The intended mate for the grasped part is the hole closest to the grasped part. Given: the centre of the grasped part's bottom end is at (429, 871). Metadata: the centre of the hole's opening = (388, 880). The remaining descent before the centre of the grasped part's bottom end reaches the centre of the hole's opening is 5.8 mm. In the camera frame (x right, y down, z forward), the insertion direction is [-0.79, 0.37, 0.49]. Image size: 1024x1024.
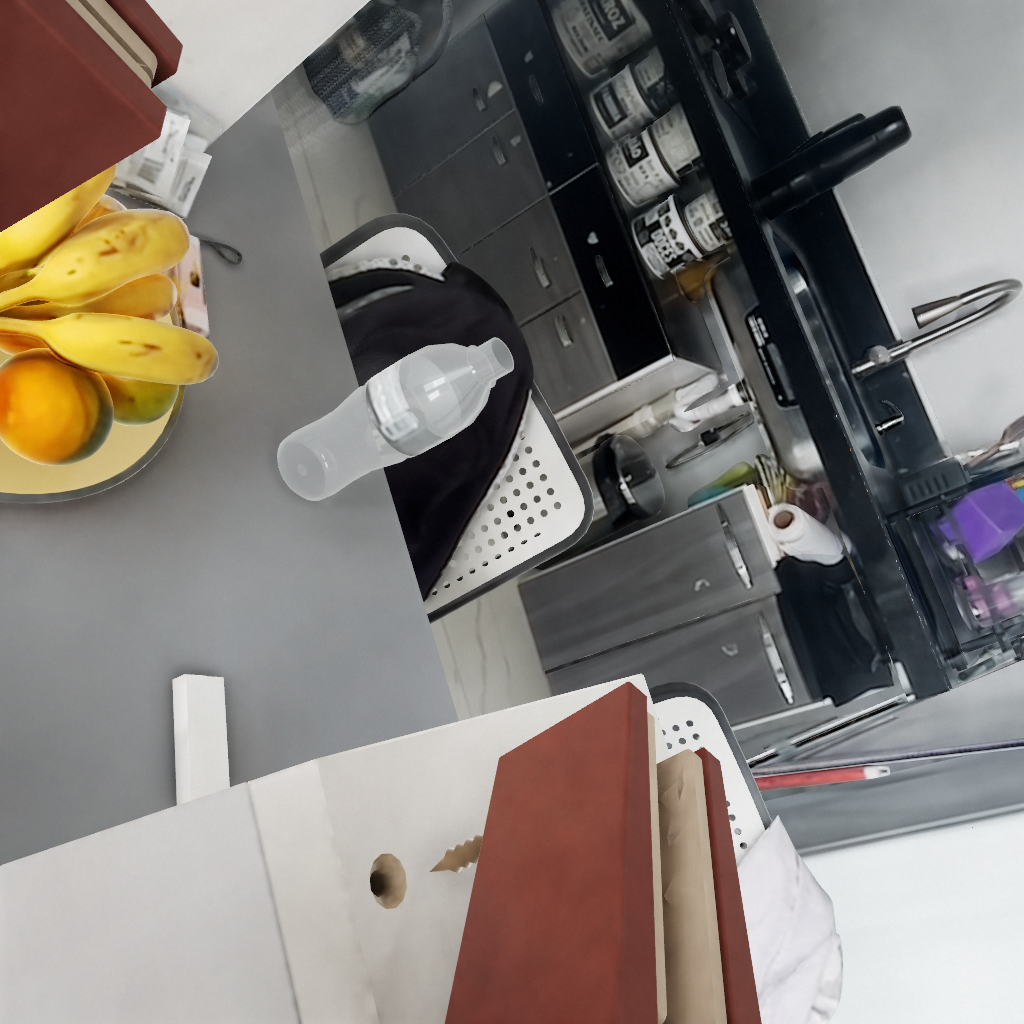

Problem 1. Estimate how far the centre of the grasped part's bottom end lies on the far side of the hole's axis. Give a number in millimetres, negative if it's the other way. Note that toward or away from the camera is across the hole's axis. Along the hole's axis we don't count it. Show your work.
Leading end at (429, 871), hole at (388, 880)
Gap along the axis ≈ 5.8 mm
Pushed straight in, it lands at (400, 878)
Its miss has a component of 12.4 px away from the camera
Scale that way ≈ 4.73 px/mm
Offset = 12.4 / 4.73 = 2.6 mm
So: +2.6
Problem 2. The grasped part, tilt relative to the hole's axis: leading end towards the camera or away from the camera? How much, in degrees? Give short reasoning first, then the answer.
If it were straight, the grasped part would be seen about 49° from end-on
It's seen about 51° from end-on
Its tail end leans 51 - 49 = 2° away from the camera, so its leading end points towards the camera
So: 2 degrees towards
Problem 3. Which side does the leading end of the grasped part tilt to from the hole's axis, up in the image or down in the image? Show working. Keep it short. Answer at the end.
Leading end at (429, 871)
10 mm back along its center line: (480, 847)
If it were straight, that would be at (482, 859)
The difference has a component of 12.8 px up in the image
At about 7.58 px/mm, that's 12.8 / 7.58 = 1.7 mm
Its tail end leans asin(1.7 / 10) = 10° that way, so its leading end points down in the image
So: Down
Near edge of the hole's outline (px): (372, 884)
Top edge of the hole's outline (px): (384, 857)
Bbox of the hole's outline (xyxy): [372, 857, 403, 904]
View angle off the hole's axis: 47 degrees
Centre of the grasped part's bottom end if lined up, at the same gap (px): (417, 874)
